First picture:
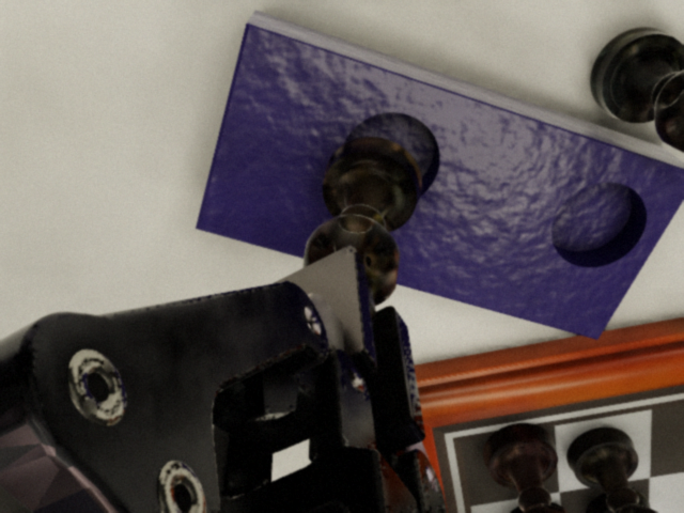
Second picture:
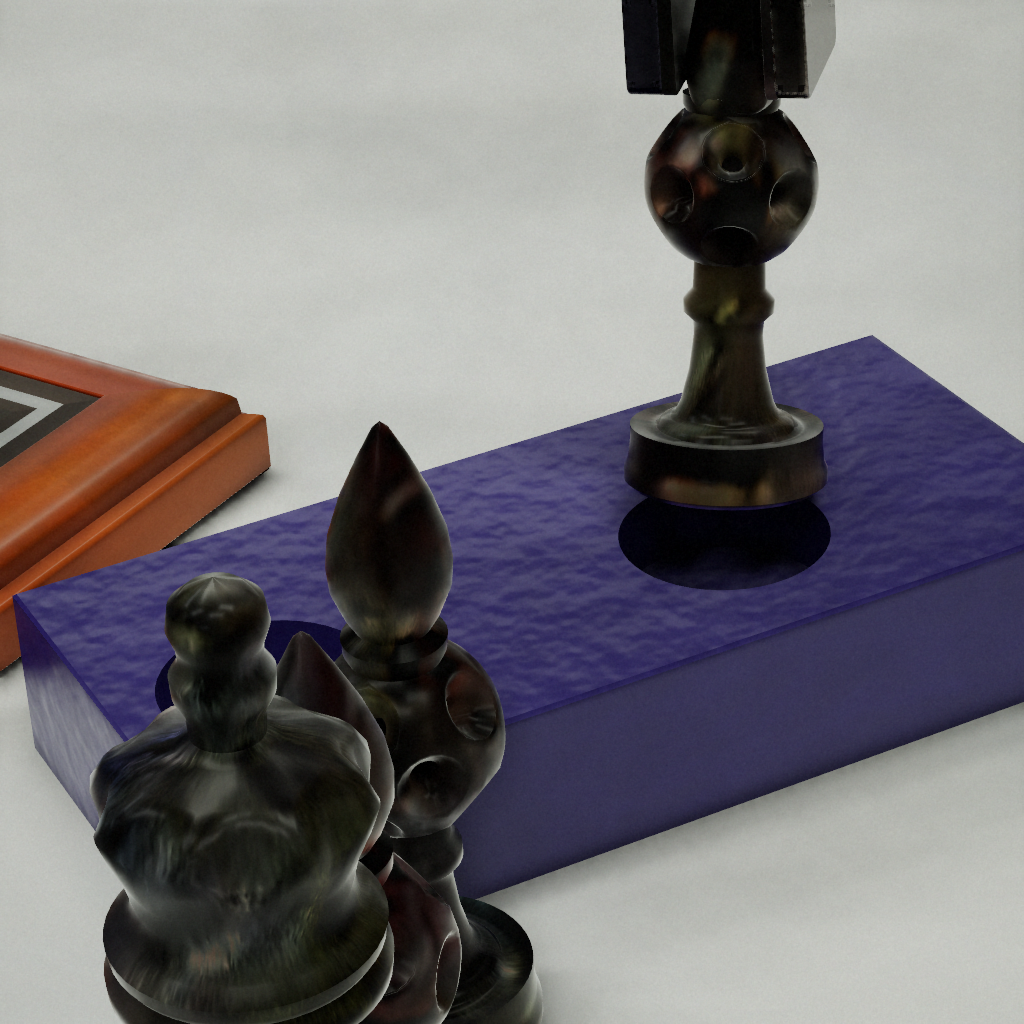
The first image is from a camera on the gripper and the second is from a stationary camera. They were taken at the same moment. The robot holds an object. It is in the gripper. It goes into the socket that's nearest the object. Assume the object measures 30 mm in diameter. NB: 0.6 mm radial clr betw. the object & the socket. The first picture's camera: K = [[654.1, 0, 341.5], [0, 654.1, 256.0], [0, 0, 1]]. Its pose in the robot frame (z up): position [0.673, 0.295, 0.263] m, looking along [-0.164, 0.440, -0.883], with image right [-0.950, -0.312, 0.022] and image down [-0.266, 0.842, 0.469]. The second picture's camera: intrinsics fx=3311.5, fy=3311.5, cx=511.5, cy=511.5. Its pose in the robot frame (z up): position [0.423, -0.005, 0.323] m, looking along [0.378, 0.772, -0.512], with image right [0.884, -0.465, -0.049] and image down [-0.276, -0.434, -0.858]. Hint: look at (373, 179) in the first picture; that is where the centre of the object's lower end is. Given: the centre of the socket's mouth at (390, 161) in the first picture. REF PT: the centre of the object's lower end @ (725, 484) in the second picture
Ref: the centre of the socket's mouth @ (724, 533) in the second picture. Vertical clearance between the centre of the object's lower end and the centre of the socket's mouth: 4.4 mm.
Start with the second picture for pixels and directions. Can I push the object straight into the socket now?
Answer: Not yet. Swing the object's tail end 2 degrees to the left and 14 degrees nearer to the camera, pivoting on its leading end. Shift the object 6.8 mm nearer to the camera. Then slide it straight in.
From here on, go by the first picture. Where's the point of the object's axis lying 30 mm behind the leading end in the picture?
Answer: (357, 231)
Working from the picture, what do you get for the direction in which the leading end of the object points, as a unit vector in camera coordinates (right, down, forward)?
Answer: [0.18, -0.57, 0.80]
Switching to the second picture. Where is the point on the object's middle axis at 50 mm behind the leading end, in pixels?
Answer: (734, 150)
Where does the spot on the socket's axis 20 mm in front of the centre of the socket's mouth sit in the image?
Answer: (722, 414)
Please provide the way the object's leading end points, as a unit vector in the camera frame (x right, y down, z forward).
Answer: [-0.01, 0.95, 0.30]
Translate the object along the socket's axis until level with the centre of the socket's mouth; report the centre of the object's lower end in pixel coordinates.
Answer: (725, 509)
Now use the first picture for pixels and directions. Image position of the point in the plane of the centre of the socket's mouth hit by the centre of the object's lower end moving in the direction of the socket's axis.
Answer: (372, 174)
